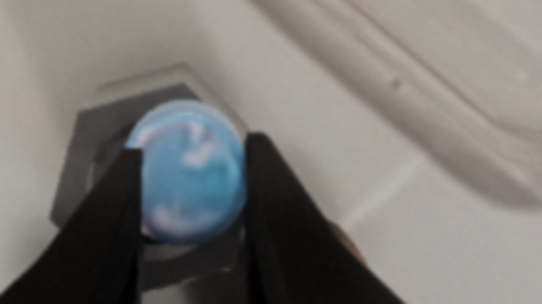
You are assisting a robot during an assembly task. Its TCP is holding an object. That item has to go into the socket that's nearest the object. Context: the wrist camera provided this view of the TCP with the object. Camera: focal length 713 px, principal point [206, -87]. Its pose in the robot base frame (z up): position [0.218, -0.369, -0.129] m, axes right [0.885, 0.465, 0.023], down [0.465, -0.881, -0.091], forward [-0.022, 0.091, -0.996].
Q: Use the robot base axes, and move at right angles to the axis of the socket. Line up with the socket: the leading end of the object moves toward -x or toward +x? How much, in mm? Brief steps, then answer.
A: Move to the right ≈ -5.0 mm, along [0.89, 0.46, 0.00]
Move toward the bottom of the picture ≈ 6.2 mm, along [0.46, -0.89, 0.00]
x: -5.0 × 0.89 + 6.2 × 0.46 = -1.6 mm
=> 1.6 mm -x

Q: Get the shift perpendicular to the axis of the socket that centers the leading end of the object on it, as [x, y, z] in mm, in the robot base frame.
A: [-1.5, -7.8, 0.0]

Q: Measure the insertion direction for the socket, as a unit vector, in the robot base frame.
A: [0.00, 0.00, -1.00]

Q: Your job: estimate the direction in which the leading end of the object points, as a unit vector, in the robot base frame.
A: [0.02, 0.00, -1.00]

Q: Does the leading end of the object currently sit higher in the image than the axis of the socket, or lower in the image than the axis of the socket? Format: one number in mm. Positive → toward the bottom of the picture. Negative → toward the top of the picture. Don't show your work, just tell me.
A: -6.2

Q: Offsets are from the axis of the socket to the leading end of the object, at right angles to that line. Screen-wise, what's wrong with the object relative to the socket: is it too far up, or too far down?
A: It's too far up on the screen.
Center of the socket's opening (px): [155, 189]
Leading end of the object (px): [184, 158]
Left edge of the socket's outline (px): [85, 189]
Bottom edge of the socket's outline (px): [154, 260]
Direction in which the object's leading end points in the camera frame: [-0.01, 0.10, 1.00]
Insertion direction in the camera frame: [-0.02, 0.09, 1.00]
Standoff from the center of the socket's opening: 5.0 mm
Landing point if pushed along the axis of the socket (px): [184, 151]
